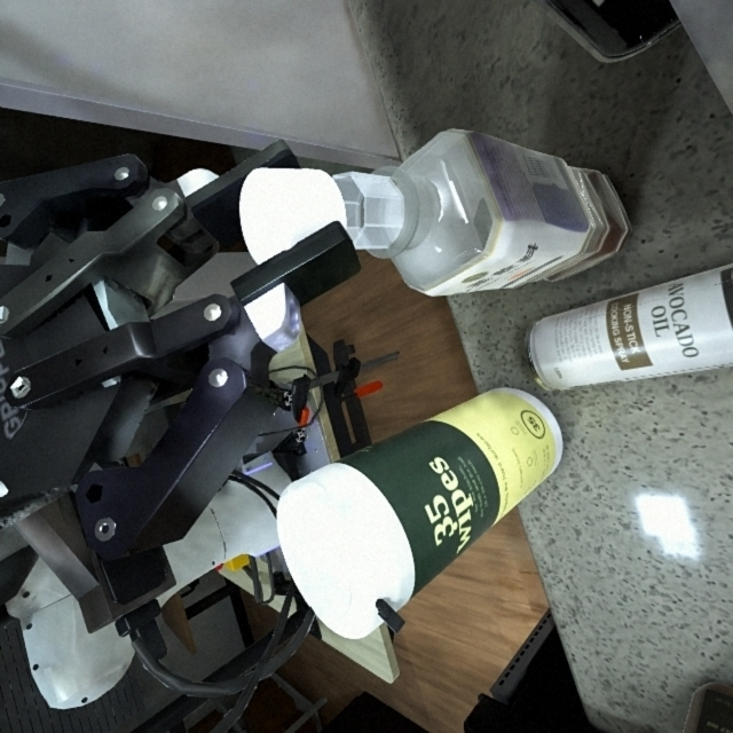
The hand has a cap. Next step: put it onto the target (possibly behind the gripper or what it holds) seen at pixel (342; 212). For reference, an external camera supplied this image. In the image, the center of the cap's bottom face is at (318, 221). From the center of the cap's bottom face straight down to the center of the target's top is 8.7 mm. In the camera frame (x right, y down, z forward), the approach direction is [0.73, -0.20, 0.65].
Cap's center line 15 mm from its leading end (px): (278, 222)
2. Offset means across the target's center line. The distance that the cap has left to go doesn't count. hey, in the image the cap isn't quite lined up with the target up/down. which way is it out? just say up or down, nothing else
down
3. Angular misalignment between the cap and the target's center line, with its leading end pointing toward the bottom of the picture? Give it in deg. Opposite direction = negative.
-4
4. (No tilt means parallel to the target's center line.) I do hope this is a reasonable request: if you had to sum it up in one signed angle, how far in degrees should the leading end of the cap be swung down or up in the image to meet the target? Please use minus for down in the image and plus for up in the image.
-4°
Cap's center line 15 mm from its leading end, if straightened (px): (279, 219)
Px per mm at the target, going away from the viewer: 1.8
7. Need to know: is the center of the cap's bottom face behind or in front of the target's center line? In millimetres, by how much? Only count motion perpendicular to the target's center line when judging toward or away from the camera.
2.3 mm behind
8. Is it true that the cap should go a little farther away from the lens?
No
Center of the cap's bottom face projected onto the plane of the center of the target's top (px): (337, 222)
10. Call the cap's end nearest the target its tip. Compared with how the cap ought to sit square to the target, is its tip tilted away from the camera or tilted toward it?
Toward it
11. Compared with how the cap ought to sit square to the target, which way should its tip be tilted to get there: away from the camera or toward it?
Away from the camera
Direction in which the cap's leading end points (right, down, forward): [0.75, -0.25, 0.61]
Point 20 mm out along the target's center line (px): (293, 208)
